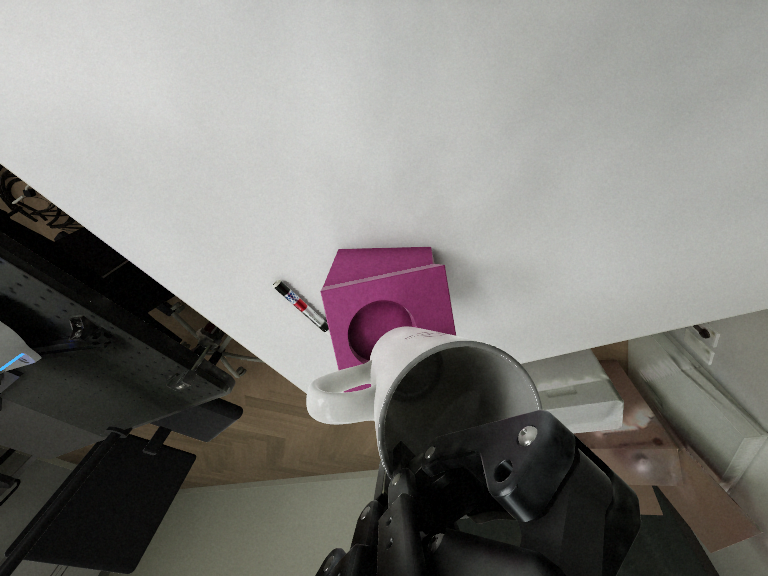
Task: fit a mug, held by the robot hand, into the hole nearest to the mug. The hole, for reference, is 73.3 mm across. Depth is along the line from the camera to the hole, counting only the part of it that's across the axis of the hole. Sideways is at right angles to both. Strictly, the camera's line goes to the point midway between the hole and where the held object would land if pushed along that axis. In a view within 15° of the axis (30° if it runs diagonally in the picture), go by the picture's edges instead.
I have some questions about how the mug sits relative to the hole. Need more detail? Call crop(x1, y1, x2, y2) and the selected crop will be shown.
crop(250, 210, 610, 570)
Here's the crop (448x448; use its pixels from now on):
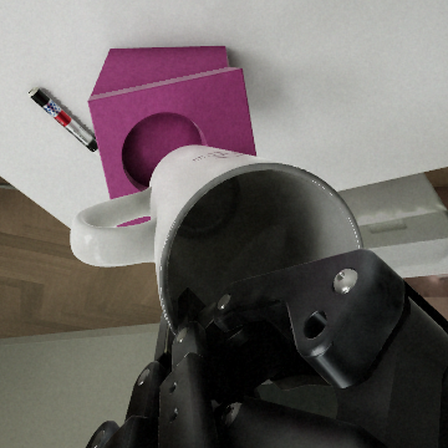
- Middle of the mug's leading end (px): [194, 190]
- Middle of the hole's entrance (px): [165, 155]
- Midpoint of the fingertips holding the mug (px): [191, 317]
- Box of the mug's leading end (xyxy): [148, 144, 238, 237]
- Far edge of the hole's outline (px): [186, 190]
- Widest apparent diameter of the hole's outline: 88 px
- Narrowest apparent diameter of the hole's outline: 83 px
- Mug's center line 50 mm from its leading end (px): [212, 210]
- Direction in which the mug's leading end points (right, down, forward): [-0.14, 0.03, 0.99]
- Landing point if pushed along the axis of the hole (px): [185, 176]
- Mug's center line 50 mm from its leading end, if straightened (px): [213, 222]

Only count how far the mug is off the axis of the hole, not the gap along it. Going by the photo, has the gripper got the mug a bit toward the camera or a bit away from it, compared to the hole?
A bit away from the camera, 25 mm.

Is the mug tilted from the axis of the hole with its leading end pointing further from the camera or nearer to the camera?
Further
